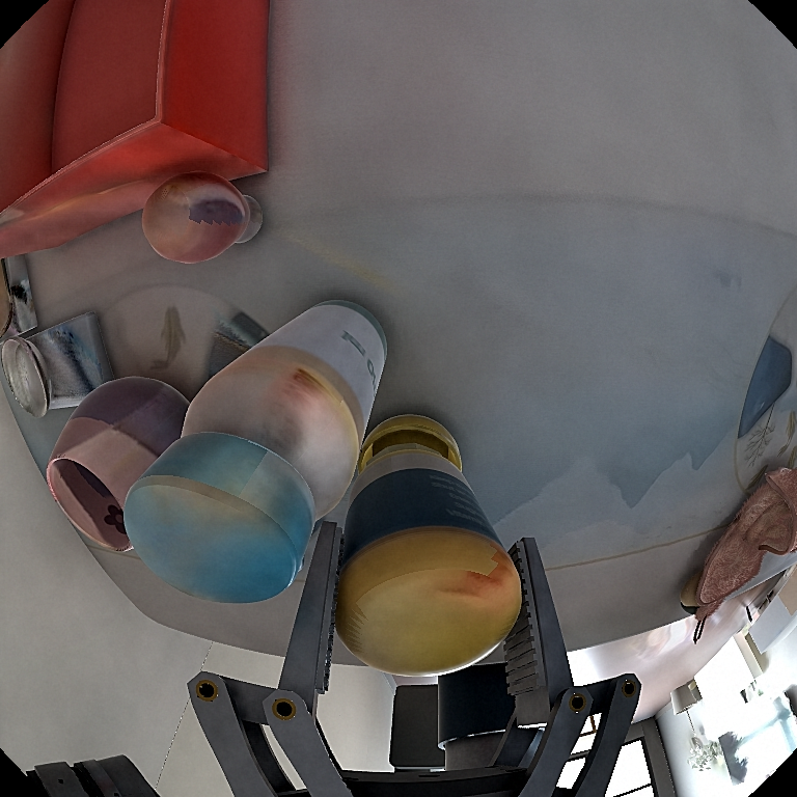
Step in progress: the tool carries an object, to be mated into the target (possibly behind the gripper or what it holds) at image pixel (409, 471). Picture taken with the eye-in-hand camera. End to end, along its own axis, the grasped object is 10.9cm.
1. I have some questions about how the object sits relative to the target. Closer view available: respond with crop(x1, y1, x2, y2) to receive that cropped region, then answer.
crop(150, 340, 600, 790)
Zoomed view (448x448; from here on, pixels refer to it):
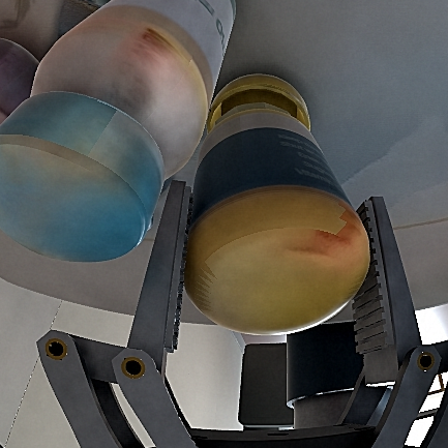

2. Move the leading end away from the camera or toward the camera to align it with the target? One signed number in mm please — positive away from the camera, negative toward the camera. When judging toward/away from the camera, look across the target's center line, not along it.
-2.3

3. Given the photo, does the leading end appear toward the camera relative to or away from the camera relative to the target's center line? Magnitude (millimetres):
away, 2.3 mm

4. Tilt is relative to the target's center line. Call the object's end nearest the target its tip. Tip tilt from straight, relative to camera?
13° away from the camera.

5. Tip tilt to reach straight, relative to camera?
13° toward the camera.

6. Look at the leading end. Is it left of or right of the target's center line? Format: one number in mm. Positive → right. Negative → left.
-0.9

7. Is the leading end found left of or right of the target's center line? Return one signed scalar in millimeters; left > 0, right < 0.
0.9

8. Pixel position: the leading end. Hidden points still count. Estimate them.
x=255, y=147

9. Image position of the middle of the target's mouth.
x=258, y=130

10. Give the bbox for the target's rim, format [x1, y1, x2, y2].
[210, 89, 305, 165]

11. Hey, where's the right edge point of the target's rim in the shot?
x=305, y=132

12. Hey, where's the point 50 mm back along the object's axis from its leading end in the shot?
x=263, y=196

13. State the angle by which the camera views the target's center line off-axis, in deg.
36°

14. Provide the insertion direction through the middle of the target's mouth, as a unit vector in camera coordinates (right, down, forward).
[0.06, -0.41, 0.91]

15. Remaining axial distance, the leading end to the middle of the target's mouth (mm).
12.9 mm

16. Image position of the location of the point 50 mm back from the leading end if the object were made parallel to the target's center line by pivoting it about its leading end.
x=251, y=214

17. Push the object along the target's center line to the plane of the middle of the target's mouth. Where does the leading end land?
x=256, y=133
